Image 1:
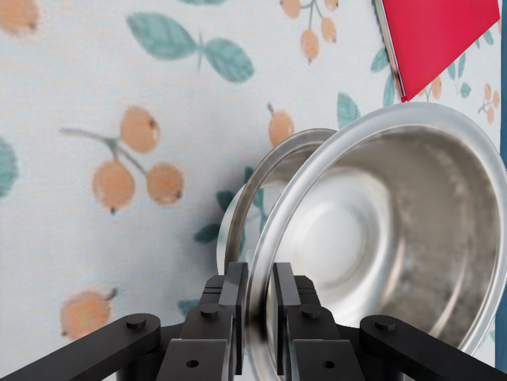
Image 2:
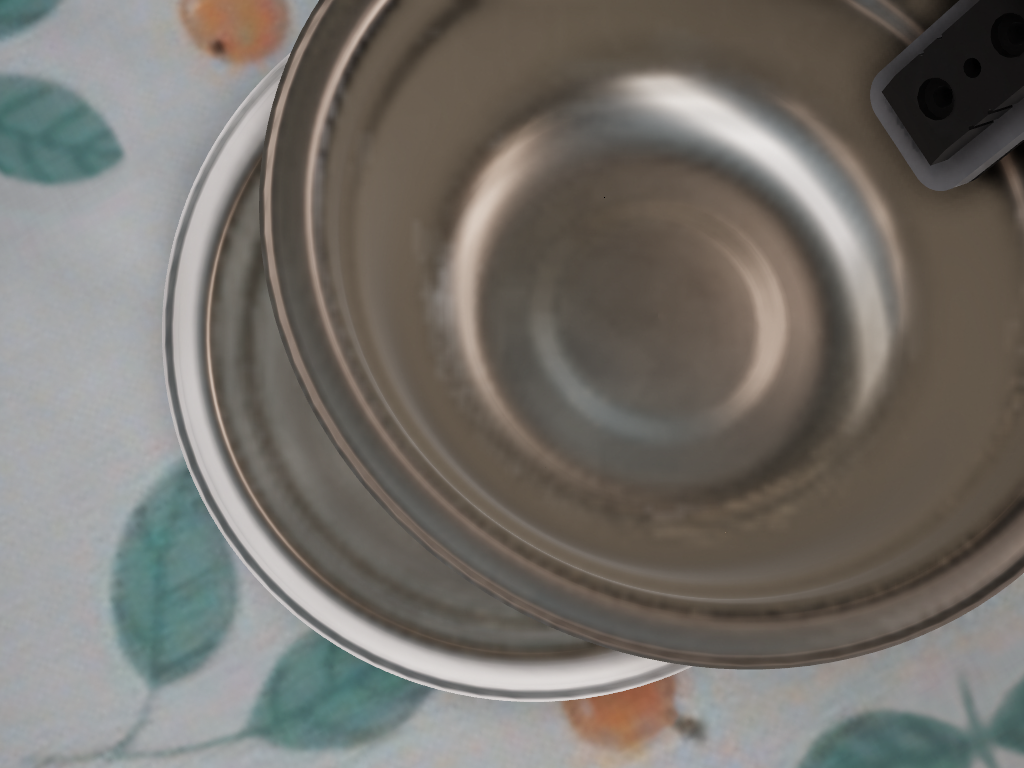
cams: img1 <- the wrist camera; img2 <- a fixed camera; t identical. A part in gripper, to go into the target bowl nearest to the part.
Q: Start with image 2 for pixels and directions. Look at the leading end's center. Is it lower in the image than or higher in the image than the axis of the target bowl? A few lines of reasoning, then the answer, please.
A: Leading end at [655, 318], target bowl at [533, 325]
Gap along the axis ≈ 19.1 mm
Pushed straight in, it lands at [649, 330]
Its miss has a component of 5.1 px toward the bottom of the picture
Scale that way ≈ 5.58 px/mm
Offset = 5.1 / 5.58 = 0.9 mm
=> lower
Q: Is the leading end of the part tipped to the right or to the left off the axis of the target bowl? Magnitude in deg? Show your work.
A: Leading end at [655, 318]
30 mm back along its center line: [697, 250]
If it were straight, that would be at [668, 295]
The difference has a component of 30.1 px to the right
At about 6.59 px/mm, that's 30.1 / 6.59 = 4.6 mm
Its rear end leans asin(4.6 / 30) = 9° that way, so its leading end points to the left
=> 9° left
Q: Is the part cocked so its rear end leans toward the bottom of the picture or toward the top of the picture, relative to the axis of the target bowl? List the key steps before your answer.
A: Leading end at [655, 318]
30 mm back along its center line: [697, 250]
If it were straight, that would be at [668, 295]
The difference has a component of 45.7 px toward the top of the picture
At about 6.53 px/mm, that's 45.7 / 6.53 = 7.0 mm
Its rear end leans asin(7.0 / 30) = 13° that way, so its leading end points toward the bottom of the picture
=> up
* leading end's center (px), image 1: [330, 245]
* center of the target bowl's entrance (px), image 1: [323, 254]
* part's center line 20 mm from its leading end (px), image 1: [358, 259]
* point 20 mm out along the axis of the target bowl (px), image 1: [355, 260]
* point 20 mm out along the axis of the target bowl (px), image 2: [533, 312]
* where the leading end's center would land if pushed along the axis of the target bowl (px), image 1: [300, 240]
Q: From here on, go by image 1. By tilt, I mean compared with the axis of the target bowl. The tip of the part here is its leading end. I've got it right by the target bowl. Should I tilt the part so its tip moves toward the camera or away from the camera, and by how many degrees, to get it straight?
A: Tip toward the camera, 11°
